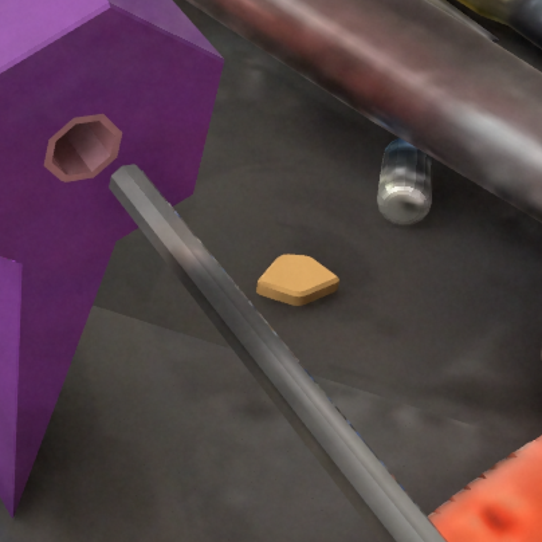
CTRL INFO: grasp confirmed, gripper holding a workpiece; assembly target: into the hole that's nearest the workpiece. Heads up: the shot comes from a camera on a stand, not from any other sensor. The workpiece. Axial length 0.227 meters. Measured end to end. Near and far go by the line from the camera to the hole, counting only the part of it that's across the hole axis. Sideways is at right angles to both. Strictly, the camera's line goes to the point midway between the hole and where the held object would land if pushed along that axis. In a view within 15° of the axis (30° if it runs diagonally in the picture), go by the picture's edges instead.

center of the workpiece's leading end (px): [124, 177]
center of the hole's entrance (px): [83, 148]
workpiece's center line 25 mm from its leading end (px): [216, 291]
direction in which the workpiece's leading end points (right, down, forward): [-0.43, -0.53, 0.73]
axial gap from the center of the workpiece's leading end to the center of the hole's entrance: 9.5 mm
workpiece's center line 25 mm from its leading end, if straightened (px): [212, 296]
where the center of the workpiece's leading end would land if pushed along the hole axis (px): [94, 137]
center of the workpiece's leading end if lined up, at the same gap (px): [113, 189]
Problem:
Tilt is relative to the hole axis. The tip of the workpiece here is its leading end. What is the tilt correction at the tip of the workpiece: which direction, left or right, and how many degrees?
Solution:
Right, 2°
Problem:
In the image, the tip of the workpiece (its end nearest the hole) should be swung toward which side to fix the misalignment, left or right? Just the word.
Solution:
right
